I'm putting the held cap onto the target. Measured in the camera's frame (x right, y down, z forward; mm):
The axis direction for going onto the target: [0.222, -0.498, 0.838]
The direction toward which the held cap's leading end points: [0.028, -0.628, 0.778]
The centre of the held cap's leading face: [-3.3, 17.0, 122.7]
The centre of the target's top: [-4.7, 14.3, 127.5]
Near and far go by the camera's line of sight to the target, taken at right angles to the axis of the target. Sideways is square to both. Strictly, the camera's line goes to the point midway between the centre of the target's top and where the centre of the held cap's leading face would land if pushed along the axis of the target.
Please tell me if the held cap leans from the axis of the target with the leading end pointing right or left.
Left
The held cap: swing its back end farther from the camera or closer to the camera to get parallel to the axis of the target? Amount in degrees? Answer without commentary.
4° closer
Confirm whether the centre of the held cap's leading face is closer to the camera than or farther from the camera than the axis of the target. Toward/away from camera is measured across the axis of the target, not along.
Closer
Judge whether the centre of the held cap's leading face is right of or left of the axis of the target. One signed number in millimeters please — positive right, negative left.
+2.3
